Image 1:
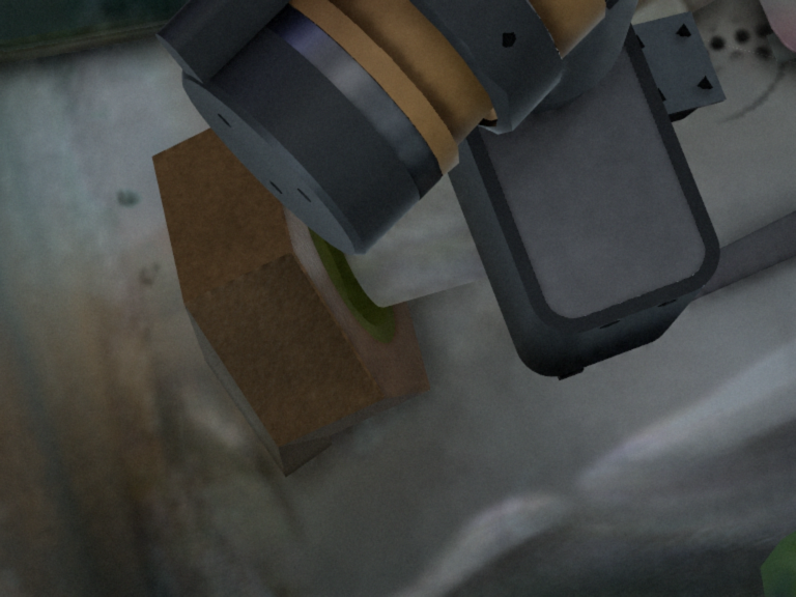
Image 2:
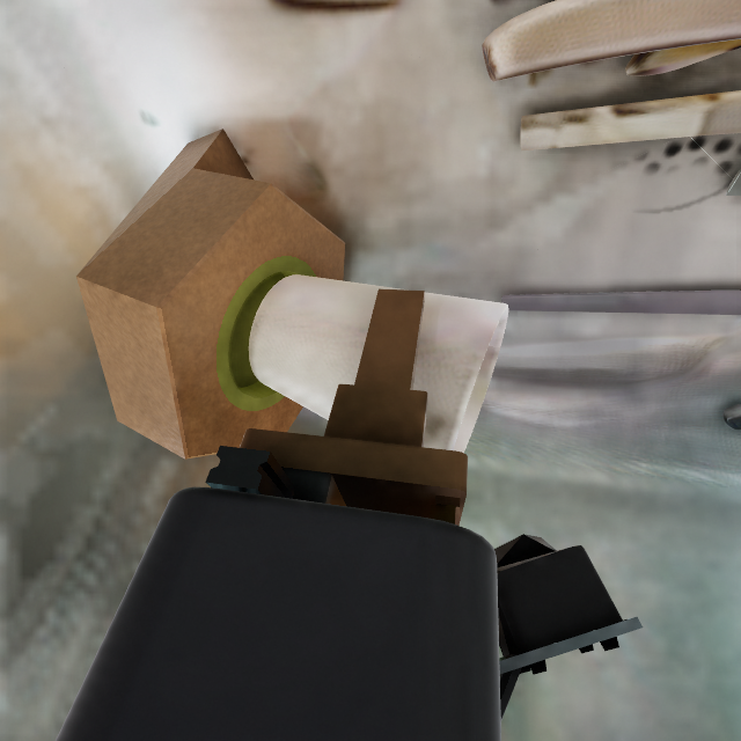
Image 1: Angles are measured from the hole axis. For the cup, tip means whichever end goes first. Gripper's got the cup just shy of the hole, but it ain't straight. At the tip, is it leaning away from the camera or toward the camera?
Toward
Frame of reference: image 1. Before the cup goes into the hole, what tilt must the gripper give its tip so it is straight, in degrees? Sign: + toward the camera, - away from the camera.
-2°
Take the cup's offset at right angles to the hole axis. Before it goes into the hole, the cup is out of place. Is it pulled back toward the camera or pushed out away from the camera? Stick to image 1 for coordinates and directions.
Pushed out
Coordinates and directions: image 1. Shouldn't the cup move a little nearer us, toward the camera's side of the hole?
Yes
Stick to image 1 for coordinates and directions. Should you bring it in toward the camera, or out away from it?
In toward the camera
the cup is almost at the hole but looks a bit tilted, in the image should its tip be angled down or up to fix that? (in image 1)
its tip should be angled down.
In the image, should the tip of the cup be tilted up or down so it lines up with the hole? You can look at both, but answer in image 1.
down
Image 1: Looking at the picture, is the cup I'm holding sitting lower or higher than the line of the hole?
higher
